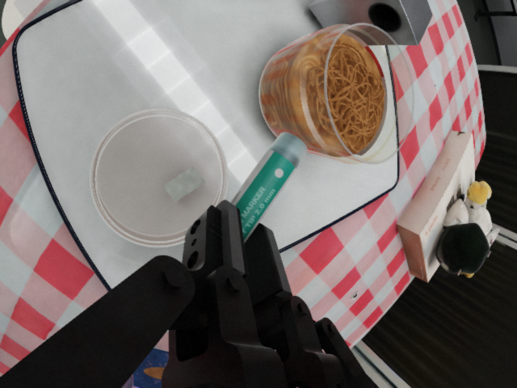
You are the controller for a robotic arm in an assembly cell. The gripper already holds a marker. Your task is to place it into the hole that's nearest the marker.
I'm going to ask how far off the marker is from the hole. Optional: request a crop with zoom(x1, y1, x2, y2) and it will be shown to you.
zoom(150, 0, 450, 300)
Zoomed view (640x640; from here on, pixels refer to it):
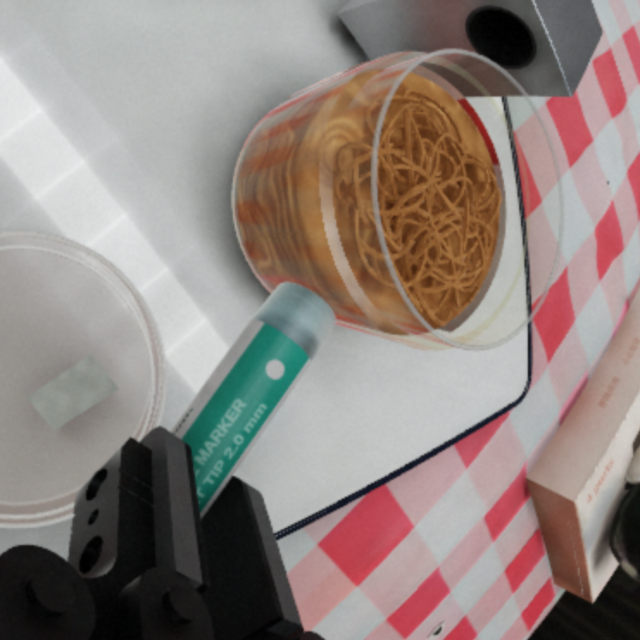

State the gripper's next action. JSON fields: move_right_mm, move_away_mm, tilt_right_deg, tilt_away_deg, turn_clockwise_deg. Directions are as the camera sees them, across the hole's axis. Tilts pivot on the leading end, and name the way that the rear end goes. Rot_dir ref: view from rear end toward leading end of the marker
{"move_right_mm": -0.3, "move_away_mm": -9.8, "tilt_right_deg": -1, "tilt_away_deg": 4, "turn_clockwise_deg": 0}
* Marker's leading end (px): (309, 300)
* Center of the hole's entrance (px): (500, 38)
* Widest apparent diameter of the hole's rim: 70 px
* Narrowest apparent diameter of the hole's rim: 48 px
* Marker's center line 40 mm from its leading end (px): (205, 447)
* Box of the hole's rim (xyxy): [469, 9, 532, 66]
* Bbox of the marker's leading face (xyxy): [281, 278, 338, 322]
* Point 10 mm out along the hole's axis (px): (489, 53)
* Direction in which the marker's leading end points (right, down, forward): [0.58, -0.81, 0.07]

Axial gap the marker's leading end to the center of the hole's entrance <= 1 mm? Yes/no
No
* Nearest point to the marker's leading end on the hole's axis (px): (315, 289)
